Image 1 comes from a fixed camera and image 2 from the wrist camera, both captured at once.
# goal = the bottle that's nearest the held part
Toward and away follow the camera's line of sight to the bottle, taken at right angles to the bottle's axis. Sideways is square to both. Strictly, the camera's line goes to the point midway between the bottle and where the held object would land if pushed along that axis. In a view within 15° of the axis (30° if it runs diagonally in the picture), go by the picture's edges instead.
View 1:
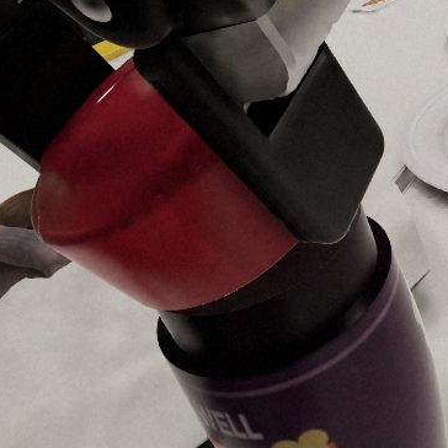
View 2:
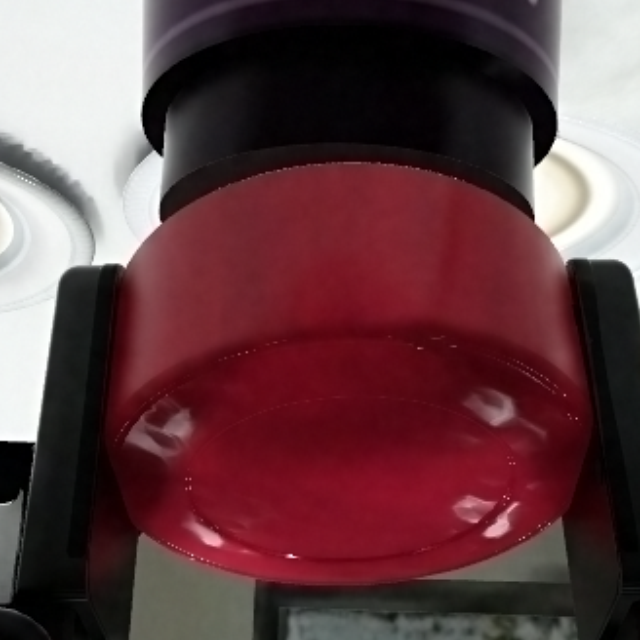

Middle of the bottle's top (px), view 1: (253, 233)
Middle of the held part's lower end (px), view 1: (231, 183)
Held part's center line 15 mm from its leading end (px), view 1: (173, 128)
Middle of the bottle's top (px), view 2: (346, 227)
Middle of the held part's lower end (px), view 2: (344, 320)
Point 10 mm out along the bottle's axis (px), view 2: (344, 311)
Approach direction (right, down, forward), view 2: [0.02, -0.95, 0.31]
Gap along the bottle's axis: 0.0110 m
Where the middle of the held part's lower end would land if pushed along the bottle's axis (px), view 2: (347, 228)
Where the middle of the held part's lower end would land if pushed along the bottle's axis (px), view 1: (254, 232)
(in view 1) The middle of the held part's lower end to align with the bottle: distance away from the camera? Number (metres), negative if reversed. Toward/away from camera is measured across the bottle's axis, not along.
-0.0002
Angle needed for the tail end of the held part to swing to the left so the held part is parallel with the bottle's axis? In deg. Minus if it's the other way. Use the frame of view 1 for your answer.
-17.7
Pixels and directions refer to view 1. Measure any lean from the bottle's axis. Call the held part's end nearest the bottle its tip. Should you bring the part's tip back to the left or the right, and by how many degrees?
The left, 17.7°
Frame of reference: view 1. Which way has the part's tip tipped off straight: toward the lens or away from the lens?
Away from the lens, by 9.3°.
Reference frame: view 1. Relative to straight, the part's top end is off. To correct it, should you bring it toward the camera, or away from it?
away
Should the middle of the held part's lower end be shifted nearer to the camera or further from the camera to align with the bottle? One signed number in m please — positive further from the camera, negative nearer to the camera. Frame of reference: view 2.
-0.0003
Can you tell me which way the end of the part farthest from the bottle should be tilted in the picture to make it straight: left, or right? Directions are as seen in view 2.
Left
